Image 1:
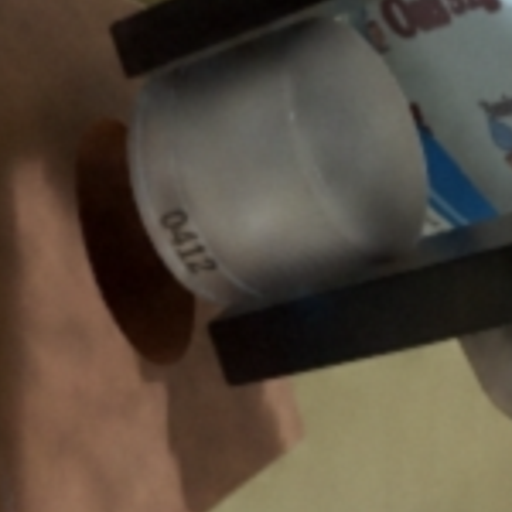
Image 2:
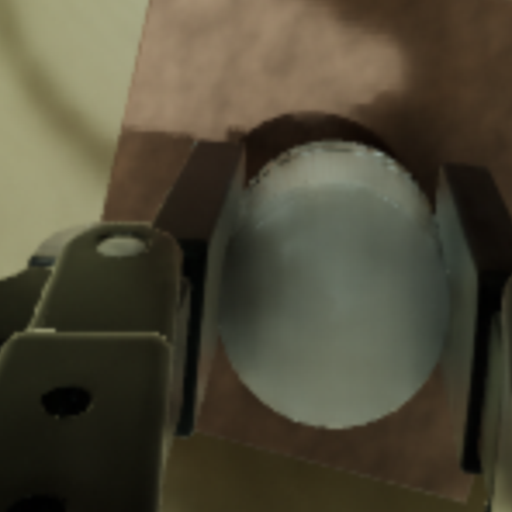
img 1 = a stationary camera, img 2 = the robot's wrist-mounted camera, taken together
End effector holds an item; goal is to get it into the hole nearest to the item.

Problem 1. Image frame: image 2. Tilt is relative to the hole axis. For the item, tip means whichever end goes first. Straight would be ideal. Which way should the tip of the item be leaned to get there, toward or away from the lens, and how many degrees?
Toward the lens, 17°
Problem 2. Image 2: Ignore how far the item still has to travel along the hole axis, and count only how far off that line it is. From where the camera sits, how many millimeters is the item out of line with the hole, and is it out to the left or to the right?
4.0 mm, to the right
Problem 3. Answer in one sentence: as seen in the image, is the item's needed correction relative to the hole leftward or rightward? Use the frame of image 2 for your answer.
Its needed correction is leftward.
